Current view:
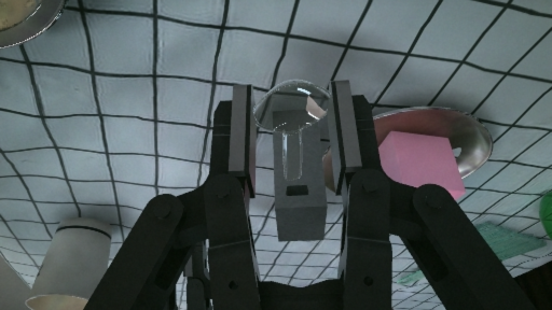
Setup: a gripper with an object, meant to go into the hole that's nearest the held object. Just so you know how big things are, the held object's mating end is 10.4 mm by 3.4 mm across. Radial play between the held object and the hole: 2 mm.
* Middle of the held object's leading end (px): (292, 178)
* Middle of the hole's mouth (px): (297, 190)
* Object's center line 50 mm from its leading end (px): (292, 152)
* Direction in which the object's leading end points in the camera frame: [0.04, 0.32, 0.95]
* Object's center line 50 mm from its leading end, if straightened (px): (291, 129)
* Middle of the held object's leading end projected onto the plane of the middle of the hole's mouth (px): (292, 182)
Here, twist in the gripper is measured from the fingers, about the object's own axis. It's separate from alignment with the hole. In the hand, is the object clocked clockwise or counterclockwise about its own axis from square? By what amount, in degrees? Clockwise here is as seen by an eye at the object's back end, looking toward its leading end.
Counterclockwise, 8 deg
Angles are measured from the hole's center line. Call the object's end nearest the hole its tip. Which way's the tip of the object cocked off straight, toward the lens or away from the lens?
Away
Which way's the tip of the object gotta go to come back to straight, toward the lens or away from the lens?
Toward
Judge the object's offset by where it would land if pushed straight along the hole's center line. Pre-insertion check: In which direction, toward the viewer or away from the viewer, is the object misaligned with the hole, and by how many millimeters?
Away from the viewer, 5.8 mm
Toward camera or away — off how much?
5.8 mm away from the camera.
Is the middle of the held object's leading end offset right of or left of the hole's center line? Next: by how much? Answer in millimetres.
Left, 2.6 mm
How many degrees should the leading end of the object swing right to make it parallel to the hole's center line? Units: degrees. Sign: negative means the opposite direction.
0
